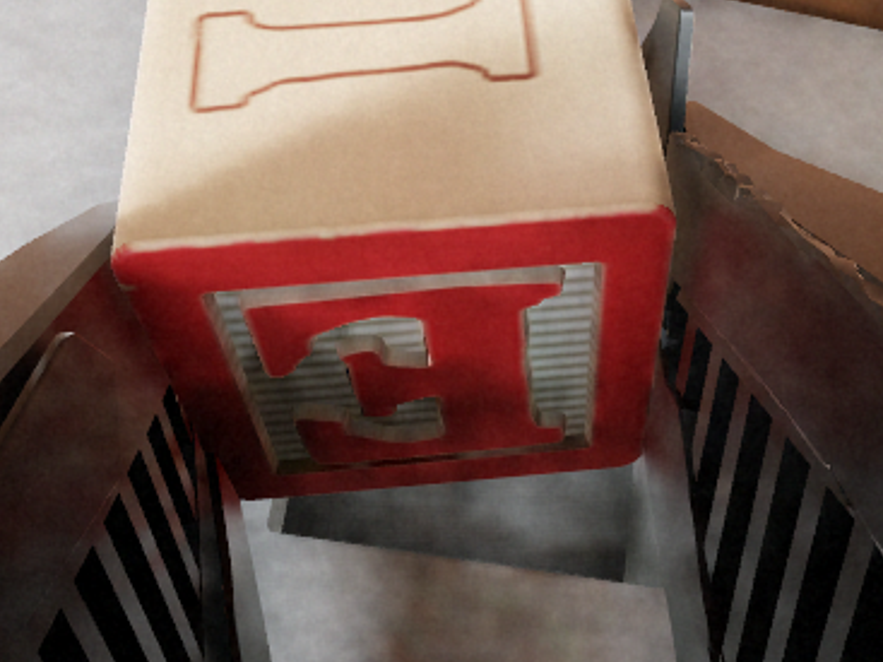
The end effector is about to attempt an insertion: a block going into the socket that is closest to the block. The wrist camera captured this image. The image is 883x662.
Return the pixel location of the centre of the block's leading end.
(428, 315)
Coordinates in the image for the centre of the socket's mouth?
(496, 370)
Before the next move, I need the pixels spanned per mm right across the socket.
11.9
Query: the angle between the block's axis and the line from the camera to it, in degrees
35
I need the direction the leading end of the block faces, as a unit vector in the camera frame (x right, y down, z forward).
[-0.01, 0.59, 0.81]
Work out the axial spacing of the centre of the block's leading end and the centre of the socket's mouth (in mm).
6.3
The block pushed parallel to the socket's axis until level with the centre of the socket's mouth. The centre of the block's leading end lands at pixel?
(422, 343)
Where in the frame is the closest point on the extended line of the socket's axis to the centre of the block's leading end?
(507, 344)
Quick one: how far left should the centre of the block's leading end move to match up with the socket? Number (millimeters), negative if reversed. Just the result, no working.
-6.7
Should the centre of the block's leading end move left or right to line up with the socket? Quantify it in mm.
6.7 mm right
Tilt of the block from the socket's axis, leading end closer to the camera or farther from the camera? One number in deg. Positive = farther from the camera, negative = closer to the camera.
-10
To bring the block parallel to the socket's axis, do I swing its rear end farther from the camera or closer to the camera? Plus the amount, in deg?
10 deg closer
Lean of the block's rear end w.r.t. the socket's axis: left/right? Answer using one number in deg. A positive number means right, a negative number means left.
-12
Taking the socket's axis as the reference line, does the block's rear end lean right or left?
left
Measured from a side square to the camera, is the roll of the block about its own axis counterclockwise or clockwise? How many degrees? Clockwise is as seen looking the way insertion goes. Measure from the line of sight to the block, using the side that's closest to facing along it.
4 deg clockwise
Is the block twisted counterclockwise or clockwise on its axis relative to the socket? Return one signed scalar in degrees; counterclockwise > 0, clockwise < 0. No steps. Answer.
11
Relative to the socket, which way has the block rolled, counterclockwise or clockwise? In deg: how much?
11 deg counterclockwise
